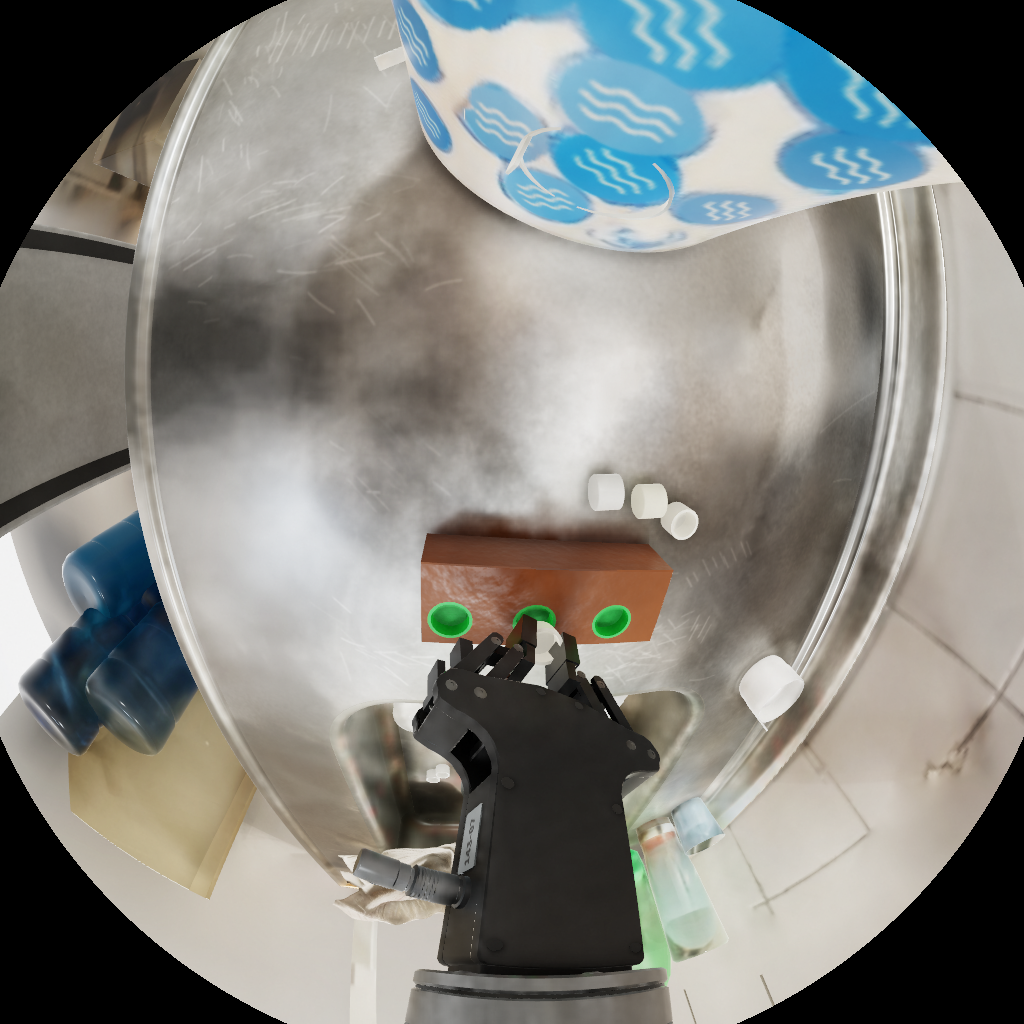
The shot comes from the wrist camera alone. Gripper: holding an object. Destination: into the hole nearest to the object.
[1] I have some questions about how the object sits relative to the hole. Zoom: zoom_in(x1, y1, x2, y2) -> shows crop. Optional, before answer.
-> zoom_in(480, 570, 580, 670)
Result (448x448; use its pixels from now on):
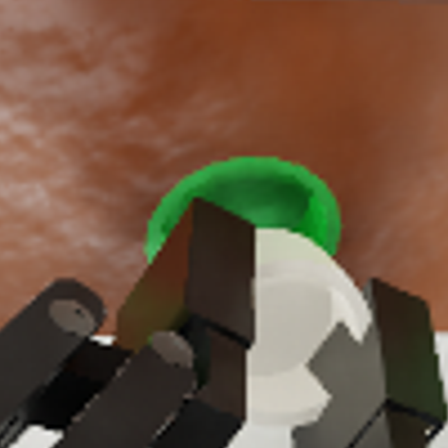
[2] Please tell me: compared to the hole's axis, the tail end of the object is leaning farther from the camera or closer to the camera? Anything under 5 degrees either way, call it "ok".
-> closer
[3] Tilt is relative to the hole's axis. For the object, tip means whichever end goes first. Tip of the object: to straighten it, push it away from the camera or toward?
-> Toward
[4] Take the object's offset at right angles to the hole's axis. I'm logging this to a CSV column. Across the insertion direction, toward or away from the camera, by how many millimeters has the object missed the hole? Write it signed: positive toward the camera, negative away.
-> -3.2
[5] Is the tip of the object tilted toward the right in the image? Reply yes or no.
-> no
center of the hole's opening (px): [243, 237]
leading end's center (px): [260, 306]
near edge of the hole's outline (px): [226, 171]
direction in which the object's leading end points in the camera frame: [-0.12, 0.03, 0.99]
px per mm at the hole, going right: 8.8
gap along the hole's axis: 0.88 cm
